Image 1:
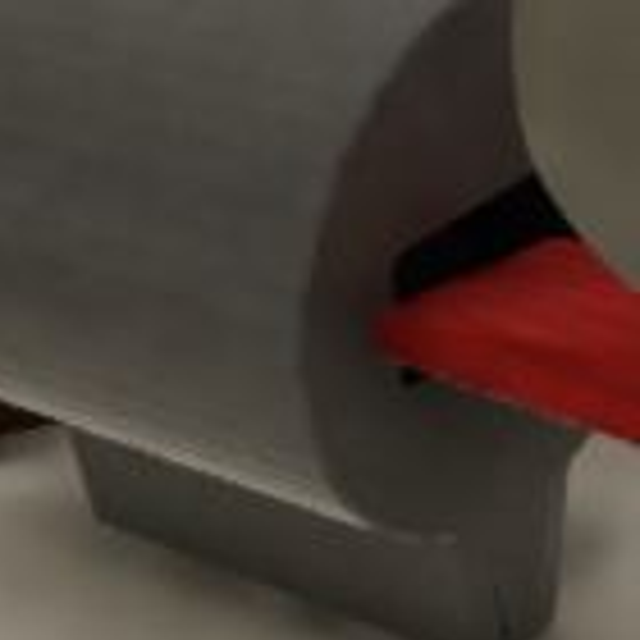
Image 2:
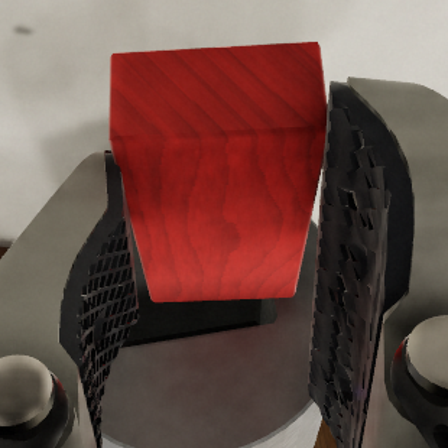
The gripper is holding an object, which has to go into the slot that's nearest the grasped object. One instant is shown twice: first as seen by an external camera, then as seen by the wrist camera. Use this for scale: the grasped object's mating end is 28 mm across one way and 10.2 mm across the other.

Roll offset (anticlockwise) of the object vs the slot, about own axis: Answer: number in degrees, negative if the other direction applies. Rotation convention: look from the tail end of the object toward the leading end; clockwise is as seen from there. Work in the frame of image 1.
-8
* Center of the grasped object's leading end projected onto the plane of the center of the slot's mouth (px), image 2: [222, 290]
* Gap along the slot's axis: 1 mm
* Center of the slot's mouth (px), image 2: [186, 299]
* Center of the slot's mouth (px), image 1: [502, 260]
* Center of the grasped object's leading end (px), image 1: [463, 295]
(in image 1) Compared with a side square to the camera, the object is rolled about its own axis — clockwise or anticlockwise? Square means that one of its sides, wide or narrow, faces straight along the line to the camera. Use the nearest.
Anticlockwise
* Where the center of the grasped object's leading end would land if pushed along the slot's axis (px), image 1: [458, 294]
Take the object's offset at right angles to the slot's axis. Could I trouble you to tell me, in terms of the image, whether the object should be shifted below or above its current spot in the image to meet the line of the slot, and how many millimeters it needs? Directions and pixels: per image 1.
Above, 5 mm
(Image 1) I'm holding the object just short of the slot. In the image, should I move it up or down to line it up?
up
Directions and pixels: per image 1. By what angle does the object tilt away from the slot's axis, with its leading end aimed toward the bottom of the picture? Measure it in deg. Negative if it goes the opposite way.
1
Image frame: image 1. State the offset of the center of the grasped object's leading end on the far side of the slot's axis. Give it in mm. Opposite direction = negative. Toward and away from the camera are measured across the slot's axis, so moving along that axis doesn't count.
-6
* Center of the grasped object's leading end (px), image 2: [222, 289]
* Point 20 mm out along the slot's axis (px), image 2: [181, 254]
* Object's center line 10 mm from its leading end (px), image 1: [543, 314]
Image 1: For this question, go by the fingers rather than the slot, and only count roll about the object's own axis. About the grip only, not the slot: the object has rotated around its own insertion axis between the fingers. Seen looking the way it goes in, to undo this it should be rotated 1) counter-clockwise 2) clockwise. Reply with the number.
2
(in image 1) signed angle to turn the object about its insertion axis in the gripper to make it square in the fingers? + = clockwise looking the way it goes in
+2°
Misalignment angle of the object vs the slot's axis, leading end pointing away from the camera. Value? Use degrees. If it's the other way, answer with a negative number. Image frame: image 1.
1
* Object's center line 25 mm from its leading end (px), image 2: [220, 233]
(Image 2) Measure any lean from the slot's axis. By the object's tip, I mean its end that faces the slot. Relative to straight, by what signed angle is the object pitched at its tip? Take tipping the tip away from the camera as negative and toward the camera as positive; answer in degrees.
-2°
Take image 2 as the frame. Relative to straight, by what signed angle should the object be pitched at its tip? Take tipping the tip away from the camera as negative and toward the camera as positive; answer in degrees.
+2°
